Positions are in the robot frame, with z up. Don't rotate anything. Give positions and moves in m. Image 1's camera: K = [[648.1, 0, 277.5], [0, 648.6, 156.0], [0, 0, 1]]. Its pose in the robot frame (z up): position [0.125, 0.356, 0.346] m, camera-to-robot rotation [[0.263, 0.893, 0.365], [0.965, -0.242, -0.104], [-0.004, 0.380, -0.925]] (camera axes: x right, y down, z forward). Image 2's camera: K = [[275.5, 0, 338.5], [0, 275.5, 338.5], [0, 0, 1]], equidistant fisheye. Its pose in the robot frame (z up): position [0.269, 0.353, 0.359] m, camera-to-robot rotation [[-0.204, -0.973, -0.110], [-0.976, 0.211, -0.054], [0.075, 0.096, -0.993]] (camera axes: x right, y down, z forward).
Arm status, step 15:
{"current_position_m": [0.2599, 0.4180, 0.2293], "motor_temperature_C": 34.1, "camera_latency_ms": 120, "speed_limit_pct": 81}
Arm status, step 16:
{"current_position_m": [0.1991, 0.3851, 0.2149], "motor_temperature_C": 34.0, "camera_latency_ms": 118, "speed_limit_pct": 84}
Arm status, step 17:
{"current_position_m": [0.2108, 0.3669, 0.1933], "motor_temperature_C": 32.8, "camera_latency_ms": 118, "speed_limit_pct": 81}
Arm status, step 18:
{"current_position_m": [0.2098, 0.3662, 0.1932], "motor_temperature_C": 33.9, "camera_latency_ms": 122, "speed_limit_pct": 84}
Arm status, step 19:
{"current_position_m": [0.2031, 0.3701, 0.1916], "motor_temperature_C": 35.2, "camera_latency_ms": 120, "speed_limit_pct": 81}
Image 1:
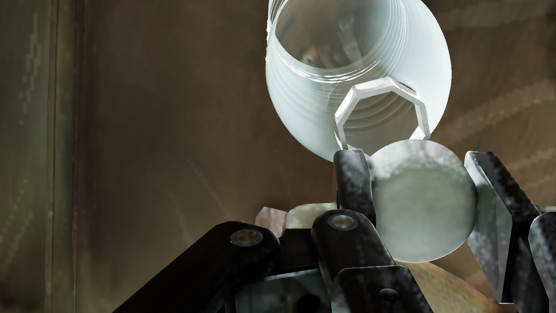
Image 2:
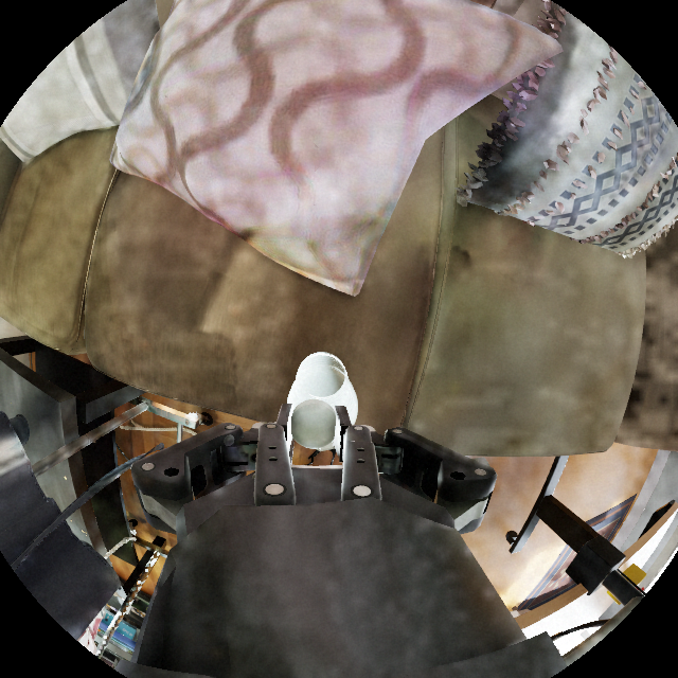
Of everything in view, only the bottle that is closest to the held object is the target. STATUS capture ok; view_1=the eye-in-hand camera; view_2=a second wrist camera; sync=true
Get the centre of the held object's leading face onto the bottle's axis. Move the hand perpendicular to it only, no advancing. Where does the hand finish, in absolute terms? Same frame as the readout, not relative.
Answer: [0.1879, 0.3672, 0.1916]
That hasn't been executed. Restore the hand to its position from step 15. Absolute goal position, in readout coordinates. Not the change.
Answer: [0.2599, 0.4180, 0.2293]
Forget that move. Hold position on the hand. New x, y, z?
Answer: [0.2031, 0.3701, 0.1916]
